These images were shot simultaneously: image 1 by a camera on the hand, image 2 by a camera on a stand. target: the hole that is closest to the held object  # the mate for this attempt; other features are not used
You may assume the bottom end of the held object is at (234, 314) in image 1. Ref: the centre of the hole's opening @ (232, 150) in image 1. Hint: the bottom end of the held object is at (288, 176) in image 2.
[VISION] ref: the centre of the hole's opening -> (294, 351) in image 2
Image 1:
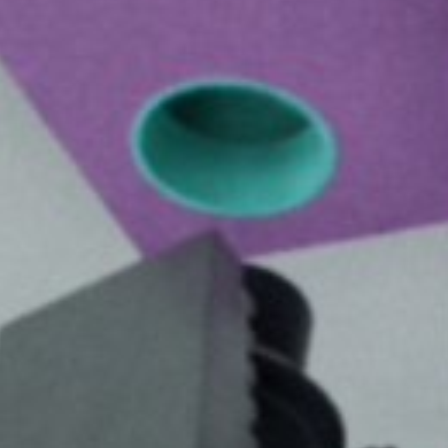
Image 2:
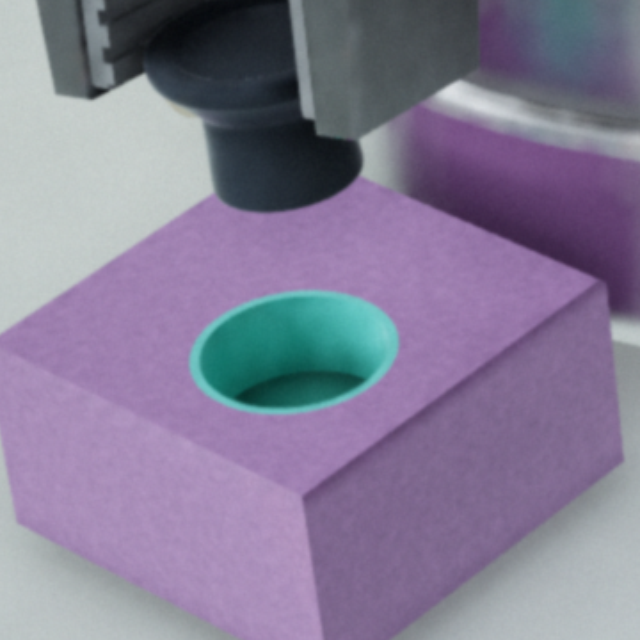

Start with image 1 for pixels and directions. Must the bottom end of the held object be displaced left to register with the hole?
yes
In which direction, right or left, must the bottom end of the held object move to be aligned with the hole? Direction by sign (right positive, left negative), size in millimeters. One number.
-2.2
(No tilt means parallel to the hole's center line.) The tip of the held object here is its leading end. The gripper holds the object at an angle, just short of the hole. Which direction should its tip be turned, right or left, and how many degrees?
Left, 2 degrees
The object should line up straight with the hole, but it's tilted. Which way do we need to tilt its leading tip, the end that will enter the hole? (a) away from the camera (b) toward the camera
b
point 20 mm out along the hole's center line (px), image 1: (215, 294)
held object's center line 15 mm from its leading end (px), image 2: (262, 51)
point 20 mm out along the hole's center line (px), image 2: (271, 199)
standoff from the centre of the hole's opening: 22.2 mm
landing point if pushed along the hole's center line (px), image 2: (313, 345)
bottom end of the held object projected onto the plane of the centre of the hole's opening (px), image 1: (252, 152)
